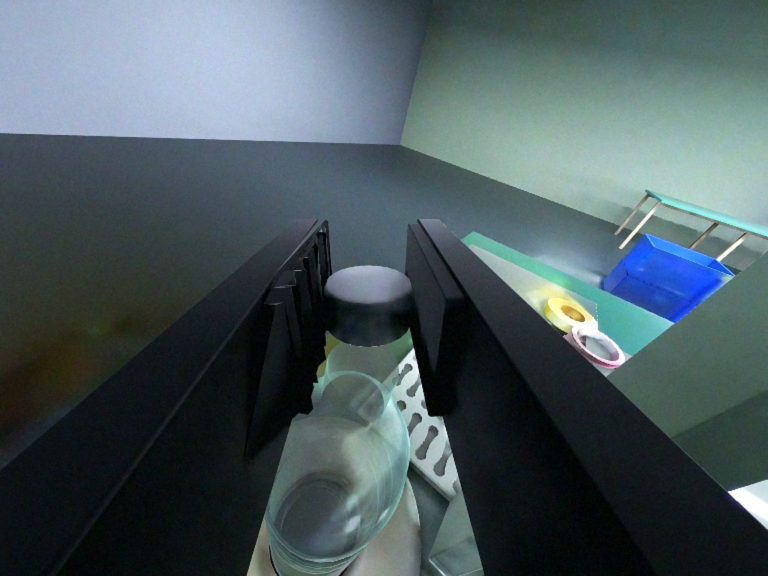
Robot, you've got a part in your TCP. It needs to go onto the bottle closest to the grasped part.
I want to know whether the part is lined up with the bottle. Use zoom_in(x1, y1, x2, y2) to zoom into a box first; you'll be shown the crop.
zoom_in(300, 220, 530, 450)
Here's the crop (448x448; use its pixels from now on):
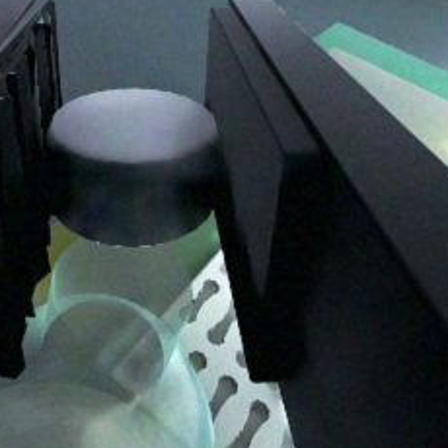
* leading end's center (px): [133, 199]
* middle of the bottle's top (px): [123, 284]
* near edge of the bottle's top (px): [106, 350]
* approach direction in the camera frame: [-0.22, 0.78, 0.59]
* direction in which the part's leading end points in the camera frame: [-0.02, 0.89, 0.45]
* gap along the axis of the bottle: 10 mm
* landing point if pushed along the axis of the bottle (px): [123, 239]
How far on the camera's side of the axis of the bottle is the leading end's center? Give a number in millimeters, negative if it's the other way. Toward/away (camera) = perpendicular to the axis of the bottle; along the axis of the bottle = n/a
-9
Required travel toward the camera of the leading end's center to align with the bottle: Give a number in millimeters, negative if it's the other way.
+9
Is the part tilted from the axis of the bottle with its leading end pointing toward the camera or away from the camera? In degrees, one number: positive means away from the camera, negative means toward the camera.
-9
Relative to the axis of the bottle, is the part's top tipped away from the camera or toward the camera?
away
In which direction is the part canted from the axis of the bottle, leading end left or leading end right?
right
